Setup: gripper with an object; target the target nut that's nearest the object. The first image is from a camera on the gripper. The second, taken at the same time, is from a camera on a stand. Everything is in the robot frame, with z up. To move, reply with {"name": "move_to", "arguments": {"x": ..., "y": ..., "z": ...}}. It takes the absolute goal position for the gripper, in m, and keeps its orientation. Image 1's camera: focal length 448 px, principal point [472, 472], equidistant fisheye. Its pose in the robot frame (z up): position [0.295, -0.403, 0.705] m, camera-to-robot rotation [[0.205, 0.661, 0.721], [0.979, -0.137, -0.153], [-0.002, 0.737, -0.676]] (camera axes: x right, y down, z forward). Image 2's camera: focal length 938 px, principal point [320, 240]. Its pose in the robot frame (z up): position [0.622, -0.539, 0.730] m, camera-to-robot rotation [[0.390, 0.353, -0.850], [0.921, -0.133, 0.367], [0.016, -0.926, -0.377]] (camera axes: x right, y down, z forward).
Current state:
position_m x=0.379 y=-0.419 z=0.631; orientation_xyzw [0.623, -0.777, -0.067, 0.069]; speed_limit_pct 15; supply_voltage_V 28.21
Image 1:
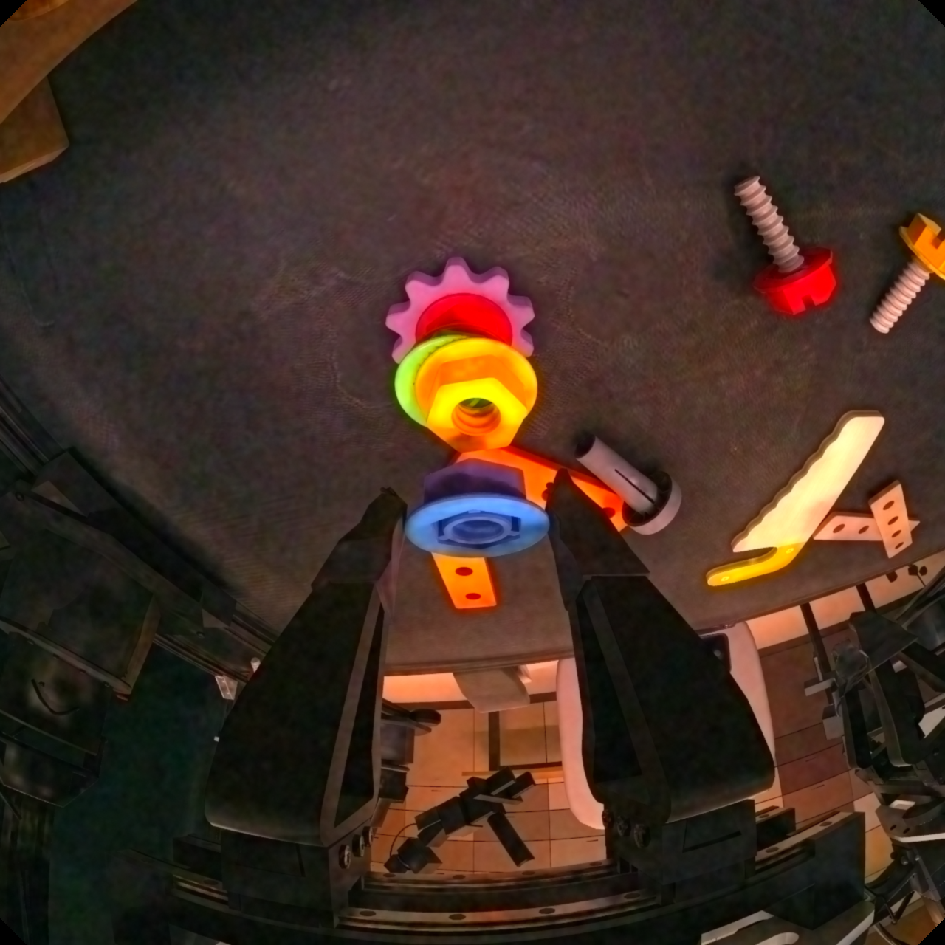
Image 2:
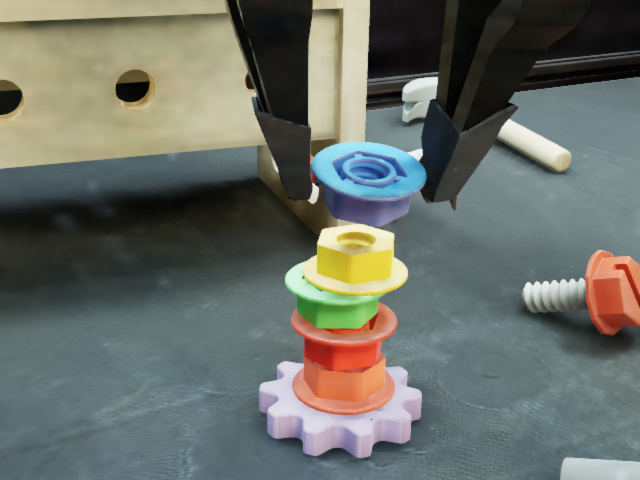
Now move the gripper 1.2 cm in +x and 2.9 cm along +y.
{"name": "move_to", "arguments": {"x": 0.391, "y": -0.390, "z": 0.631}}
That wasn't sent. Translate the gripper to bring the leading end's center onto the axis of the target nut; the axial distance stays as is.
{"name": "move_to", "arguments": {"x": 0.370, "y": -0.417, "z": 0.631}}
